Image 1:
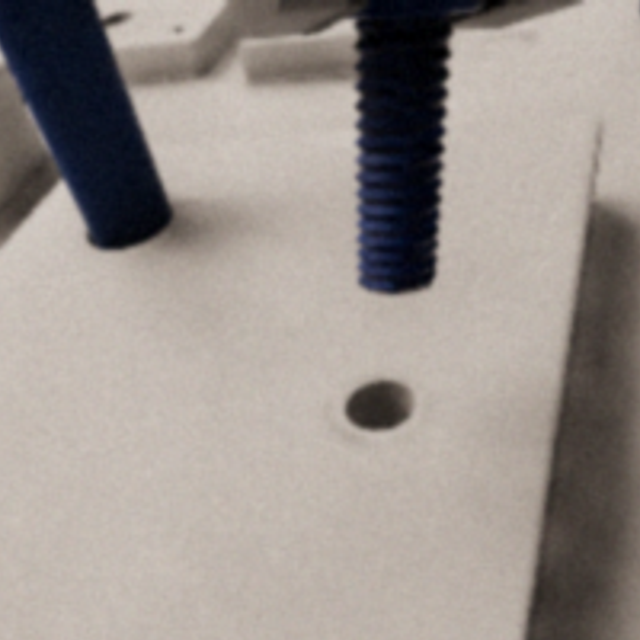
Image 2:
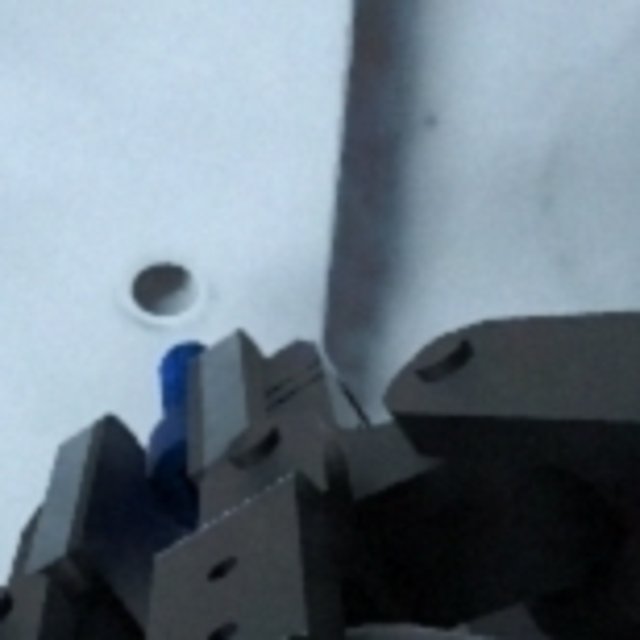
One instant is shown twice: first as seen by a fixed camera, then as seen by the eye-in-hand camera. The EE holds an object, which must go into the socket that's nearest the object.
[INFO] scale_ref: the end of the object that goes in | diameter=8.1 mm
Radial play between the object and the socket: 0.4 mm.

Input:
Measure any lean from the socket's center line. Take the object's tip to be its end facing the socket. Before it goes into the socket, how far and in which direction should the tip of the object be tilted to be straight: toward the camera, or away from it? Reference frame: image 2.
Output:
14° toward the camera
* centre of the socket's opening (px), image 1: (380, 404)
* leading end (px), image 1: (396, 281)
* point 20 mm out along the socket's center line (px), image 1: (360, 247)
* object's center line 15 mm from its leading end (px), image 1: (401, 94)
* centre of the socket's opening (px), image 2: (165, 291)
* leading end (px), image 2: (191, 370)
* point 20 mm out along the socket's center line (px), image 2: (164, 390)
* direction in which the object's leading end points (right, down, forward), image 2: [-0.02, -0.43, 0.90]
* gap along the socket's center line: 0.016 m
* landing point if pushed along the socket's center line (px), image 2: (190, 290)
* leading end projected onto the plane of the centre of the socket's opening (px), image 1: (406, 405)
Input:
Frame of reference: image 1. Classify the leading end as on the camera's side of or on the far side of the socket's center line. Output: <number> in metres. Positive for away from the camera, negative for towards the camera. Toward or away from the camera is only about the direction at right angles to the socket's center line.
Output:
-0.001
